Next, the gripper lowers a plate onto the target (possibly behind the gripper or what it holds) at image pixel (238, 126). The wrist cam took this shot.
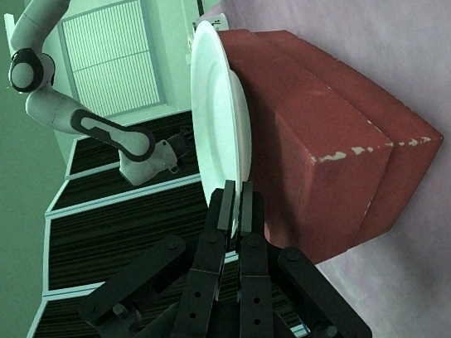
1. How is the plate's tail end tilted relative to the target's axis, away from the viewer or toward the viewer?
Toward
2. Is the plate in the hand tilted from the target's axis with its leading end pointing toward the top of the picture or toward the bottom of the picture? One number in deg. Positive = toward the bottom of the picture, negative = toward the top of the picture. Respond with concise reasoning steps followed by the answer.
Leading end at (231, 128)
20 mm back along its center line: (208, 131)
If it were straight, that would be at (208, 133)
The difference has a component of 2.8 px toward the top of the picture
At about 1.21 px/mm, that's 2.8 / 1.21 = 2.3 mm
Its tail end leans asin(2.3 / 20) = 7° that way, so its leading end points toward the bottom of the picture
So: 7
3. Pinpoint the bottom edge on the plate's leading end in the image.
(238, 187)
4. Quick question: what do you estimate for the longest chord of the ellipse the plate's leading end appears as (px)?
119
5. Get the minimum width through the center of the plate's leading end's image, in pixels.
32
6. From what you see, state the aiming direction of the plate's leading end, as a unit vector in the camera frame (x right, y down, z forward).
[0.96, -0.14, 0.23]
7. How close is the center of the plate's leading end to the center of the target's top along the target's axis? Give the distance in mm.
9.3 mm
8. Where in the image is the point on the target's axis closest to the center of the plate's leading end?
(228, 129)
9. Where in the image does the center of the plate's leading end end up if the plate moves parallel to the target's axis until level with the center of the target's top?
(242, 126)
